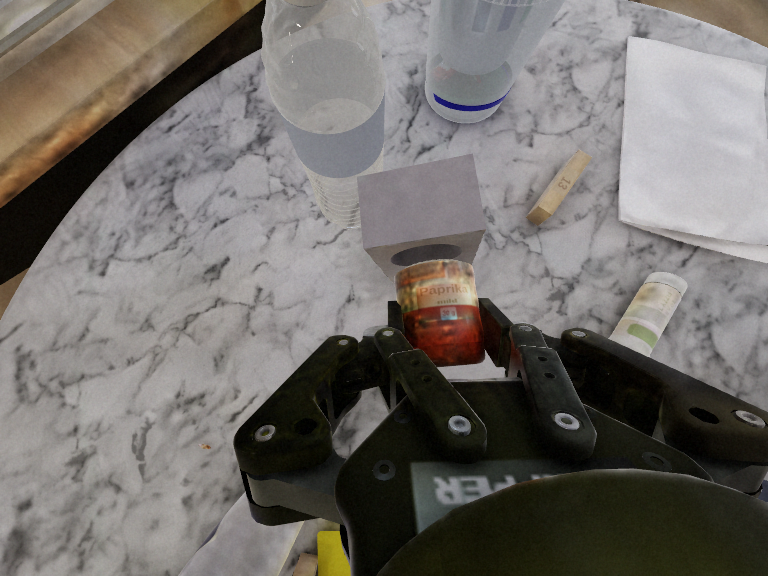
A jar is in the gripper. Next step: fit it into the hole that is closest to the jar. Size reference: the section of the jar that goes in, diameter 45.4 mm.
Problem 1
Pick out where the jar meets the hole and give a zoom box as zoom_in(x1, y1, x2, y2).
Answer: zoom_in(310, 170, 570, 430)
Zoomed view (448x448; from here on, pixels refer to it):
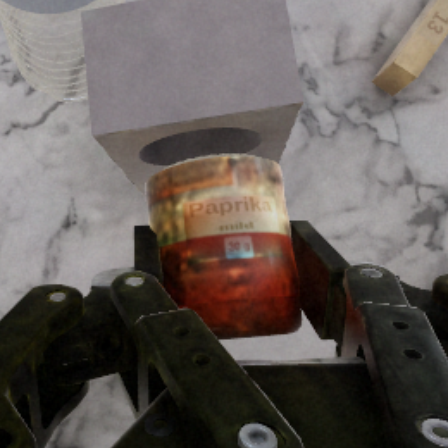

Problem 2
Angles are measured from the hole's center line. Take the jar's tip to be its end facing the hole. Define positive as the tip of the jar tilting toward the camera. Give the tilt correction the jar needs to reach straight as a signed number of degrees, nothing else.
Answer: 4.2

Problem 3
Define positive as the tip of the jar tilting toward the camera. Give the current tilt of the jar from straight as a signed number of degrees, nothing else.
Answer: -4.2

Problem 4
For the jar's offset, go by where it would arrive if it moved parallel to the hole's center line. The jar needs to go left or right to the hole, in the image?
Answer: Left

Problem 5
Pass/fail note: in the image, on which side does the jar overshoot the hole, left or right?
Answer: Right

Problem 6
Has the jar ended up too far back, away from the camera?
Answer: No

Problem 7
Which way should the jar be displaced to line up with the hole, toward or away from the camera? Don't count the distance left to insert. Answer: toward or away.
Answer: away
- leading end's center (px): [210, 171]
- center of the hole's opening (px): [199, 149]
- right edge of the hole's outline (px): [262, 139]
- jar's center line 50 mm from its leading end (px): [230, 323]
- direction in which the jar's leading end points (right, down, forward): [-0.08, -0.96, 0.26]
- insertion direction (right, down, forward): [-0.10, -0.98, 0.19]

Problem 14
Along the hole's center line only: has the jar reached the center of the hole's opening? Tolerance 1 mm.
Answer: no
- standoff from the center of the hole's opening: 13.4 mm
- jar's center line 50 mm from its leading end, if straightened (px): [231, 322]
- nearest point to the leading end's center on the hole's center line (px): [204, 183]
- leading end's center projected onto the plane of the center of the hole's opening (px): [205, 133]
